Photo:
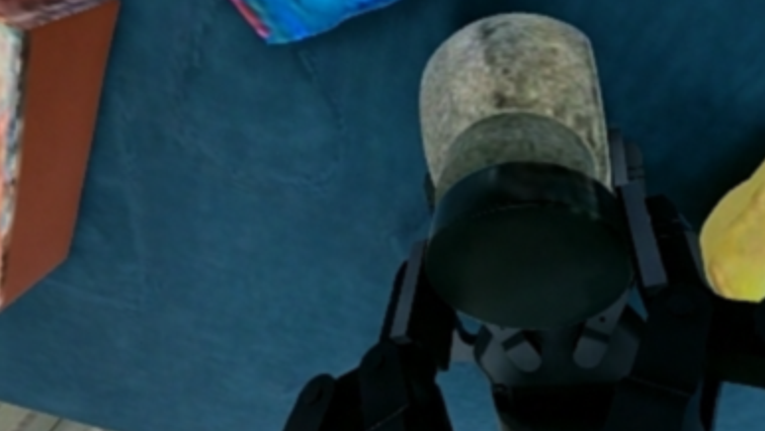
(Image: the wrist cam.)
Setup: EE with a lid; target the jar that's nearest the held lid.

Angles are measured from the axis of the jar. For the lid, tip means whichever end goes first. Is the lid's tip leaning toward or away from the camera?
It's leaning toward the camera.
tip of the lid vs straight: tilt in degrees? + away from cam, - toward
-6°
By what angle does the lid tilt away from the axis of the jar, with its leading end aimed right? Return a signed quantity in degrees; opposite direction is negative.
-1
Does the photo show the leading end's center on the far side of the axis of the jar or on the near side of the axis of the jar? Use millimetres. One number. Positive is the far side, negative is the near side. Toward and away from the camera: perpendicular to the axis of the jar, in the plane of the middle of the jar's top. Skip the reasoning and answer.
3
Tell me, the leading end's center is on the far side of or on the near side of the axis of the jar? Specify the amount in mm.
3 mm to the far side
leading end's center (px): [527, 231]
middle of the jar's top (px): [516, 209]
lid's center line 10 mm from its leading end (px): [527, 256]
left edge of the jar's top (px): [433, 206]
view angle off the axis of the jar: 39°
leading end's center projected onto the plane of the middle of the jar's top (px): [527, 216]
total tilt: 7°
